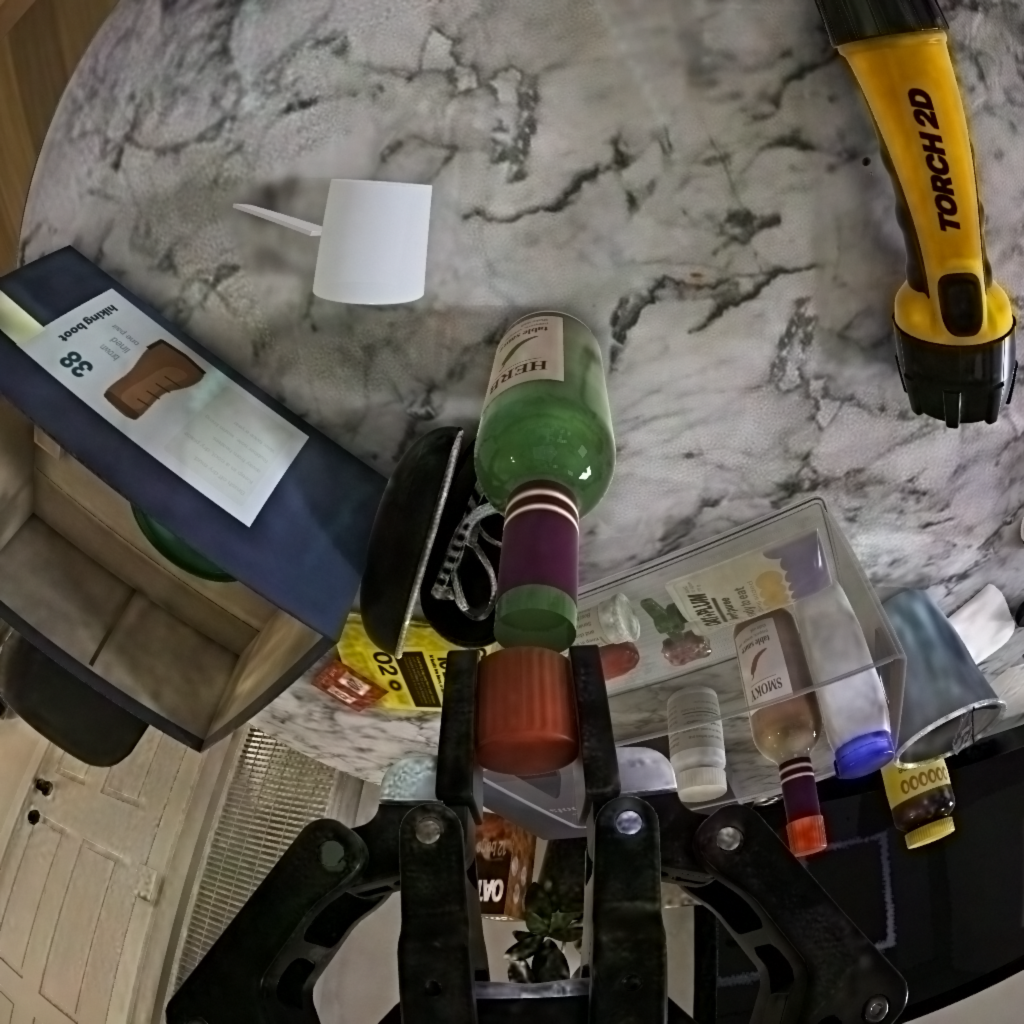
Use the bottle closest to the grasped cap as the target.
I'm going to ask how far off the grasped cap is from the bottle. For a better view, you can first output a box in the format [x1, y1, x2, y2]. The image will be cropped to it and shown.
[430, 550, 710, 830]
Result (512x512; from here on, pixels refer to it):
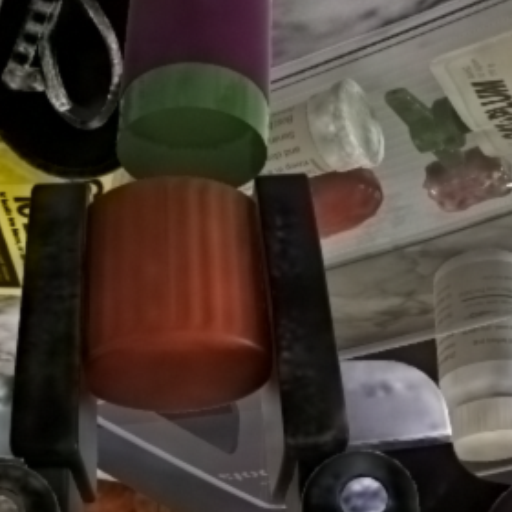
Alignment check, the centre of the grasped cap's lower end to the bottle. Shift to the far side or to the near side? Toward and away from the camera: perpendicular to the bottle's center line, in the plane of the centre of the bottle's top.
Near side
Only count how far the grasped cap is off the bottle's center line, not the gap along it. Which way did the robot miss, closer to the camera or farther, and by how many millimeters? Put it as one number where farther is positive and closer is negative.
+1.6 mm
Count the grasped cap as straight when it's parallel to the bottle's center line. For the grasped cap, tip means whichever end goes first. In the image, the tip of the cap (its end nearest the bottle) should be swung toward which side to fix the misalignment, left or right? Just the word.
right
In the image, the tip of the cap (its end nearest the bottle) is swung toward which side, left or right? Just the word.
left
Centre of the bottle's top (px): (191, 154)
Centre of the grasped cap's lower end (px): (170, 226)
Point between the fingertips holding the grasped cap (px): (170, 221)
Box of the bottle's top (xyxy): [115, 107, 267, 196]
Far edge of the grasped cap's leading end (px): (168, 271)
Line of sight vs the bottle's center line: 54°
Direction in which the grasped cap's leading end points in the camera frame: [-0.01, -0.65, 0.76]
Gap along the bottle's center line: 10.8 mm
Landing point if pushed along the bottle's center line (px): (176, 160)
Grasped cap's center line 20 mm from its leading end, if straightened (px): (159, 366)
